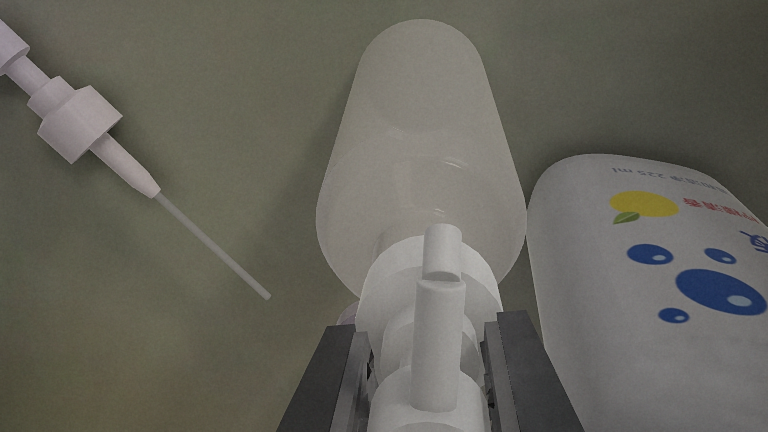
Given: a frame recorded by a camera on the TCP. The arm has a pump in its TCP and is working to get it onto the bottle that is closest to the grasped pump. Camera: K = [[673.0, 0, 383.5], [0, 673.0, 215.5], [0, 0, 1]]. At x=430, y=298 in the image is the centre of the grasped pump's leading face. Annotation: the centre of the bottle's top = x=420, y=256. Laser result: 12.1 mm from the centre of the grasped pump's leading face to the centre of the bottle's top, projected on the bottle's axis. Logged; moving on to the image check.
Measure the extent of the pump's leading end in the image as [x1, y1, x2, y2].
[362, 232, 498, 359]
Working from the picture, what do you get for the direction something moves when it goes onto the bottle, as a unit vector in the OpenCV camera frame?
[0.05, -0.47, 0.88]
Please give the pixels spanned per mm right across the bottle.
5.0
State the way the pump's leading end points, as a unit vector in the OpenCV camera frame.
[0.06, -0.26, 0.96]
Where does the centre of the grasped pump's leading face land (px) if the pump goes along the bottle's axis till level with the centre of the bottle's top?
x=429, y=263
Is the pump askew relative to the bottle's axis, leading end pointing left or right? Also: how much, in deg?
0 deg
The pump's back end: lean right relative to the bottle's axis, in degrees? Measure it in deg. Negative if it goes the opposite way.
0
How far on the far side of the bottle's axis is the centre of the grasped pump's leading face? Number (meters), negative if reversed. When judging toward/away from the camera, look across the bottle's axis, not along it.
0.0017
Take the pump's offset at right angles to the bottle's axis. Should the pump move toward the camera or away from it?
toward
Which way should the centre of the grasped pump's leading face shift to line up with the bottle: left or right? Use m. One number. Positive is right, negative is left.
-0.0017
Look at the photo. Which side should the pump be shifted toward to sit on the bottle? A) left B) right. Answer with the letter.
A
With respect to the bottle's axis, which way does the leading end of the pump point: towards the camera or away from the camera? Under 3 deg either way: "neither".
Away
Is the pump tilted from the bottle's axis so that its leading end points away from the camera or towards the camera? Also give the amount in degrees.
Away, 13 deg
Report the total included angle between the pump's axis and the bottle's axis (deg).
13 deg
